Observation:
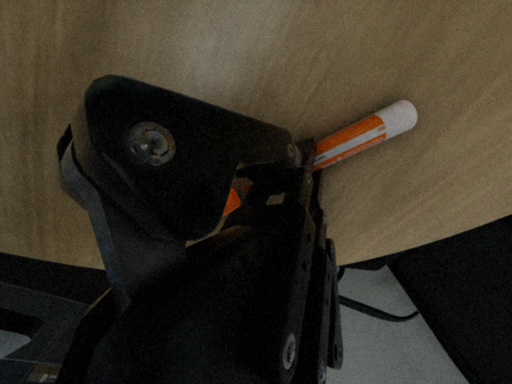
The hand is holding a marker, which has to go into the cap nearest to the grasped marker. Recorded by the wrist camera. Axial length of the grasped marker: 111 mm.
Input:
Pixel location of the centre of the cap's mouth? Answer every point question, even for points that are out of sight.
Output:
(235,197)

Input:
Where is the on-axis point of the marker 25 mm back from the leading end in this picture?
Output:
(276,175)

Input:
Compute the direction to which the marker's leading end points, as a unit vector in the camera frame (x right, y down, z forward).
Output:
[-0.89, 0.42, 0.19]

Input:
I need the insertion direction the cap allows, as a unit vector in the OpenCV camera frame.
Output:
[-0.89, 0.42, 0.18]

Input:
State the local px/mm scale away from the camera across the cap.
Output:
0.4

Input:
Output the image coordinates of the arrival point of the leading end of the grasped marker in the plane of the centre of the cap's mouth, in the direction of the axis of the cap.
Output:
(235,194)

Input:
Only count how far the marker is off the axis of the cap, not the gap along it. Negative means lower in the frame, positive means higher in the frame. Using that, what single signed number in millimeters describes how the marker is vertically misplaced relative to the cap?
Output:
+1.6 mm

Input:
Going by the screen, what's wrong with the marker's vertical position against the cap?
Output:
It's high

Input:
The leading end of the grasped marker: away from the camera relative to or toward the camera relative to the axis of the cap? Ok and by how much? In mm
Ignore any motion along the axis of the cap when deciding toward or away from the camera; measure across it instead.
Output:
Hard to tell from this view: probably between 0.0 mm and 11.0 mm away. I'd look again from closer, or from another side.
